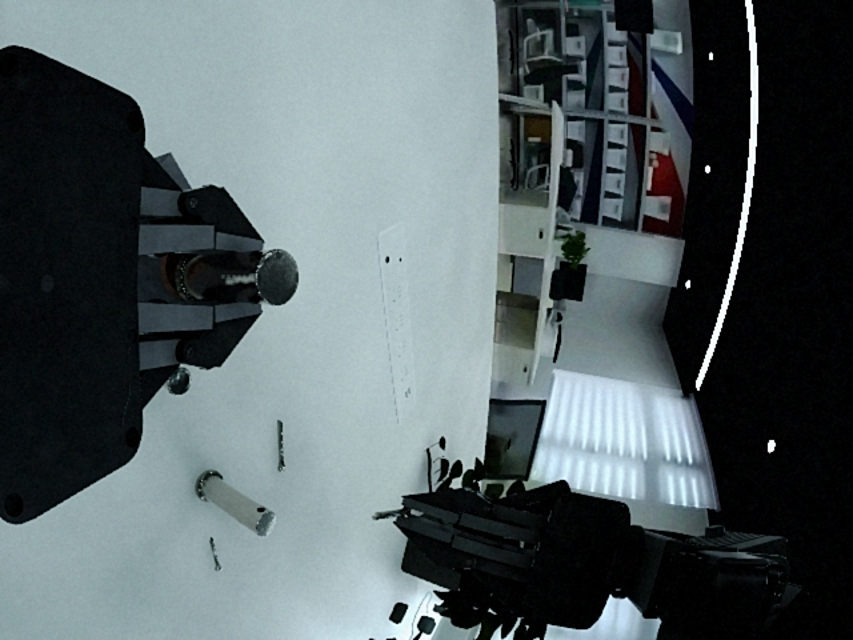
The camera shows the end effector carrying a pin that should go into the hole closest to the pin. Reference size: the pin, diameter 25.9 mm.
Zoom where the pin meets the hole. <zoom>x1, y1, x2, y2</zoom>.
<zoom>90, 130, 330, 370</zoom>
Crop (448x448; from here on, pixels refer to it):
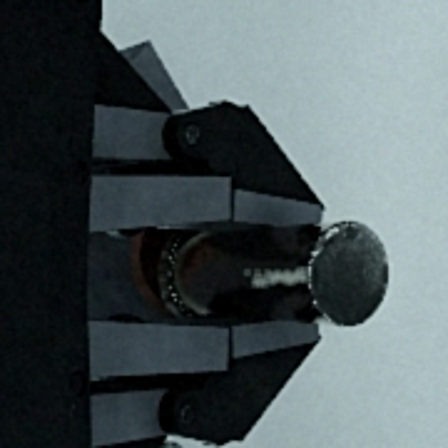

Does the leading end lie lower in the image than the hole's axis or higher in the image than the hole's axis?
Lower

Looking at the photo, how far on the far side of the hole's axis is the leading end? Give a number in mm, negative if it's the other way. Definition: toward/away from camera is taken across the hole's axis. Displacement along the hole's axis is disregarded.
3.5

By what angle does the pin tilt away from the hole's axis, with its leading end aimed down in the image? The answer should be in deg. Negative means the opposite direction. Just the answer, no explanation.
4

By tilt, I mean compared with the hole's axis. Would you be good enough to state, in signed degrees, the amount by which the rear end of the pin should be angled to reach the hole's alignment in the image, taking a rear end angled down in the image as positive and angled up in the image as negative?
+4°

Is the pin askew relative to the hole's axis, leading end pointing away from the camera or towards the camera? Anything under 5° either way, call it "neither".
Away

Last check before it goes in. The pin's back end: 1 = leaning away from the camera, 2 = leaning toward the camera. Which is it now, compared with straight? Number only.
2
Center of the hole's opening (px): [184, 251]
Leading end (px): [199, 272]
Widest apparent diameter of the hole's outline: 108 px
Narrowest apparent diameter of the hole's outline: 85 px
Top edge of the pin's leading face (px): [206, 222]
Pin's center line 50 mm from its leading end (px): [307, 273]
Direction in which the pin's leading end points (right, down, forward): [-0.87, -0.09, 0.48]
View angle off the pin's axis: 26°
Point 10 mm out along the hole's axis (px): [205, 254]
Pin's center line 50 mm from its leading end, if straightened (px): [327, 294]
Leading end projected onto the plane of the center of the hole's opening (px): [192, 271]
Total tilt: 8°
